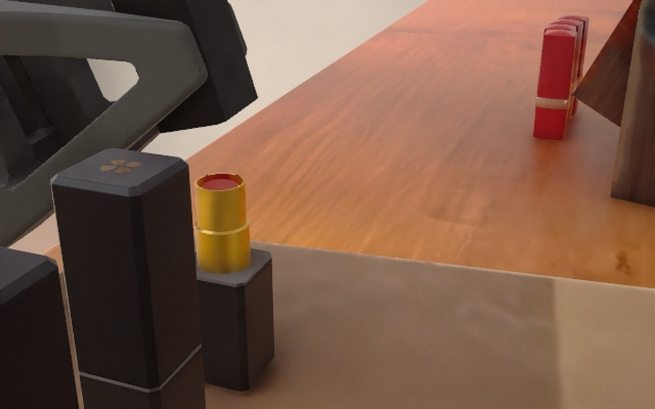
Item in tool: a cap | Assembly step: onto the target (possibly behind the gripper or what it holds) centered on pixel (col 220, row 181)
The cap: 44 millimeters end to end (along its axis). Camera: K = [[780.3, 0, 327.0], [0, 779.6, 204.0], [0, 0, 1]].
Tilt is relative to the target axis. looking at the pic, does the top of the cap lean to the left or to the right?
left
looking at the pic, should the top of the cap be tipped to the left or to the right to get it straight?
right
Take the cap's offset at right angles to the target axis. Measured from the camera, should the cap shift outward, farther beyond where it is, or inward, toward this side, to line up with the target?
Inward
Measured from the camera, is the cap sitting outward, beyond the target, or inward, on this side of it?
Outward
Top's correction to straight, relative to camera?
4° toward the camera.
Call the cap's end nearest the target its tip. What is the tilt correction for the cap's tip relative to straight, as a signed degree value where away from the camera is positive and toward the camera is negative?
+4°
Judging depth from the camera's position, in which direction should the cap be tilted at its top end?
Toward the camera's position
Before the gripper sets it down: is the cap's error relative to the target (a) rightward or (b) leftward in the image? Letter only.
b
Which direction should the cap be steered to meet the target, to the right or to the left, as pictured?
It should be steered to the right.
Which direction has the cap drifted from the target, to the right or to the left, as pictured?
It has drifted to the left.
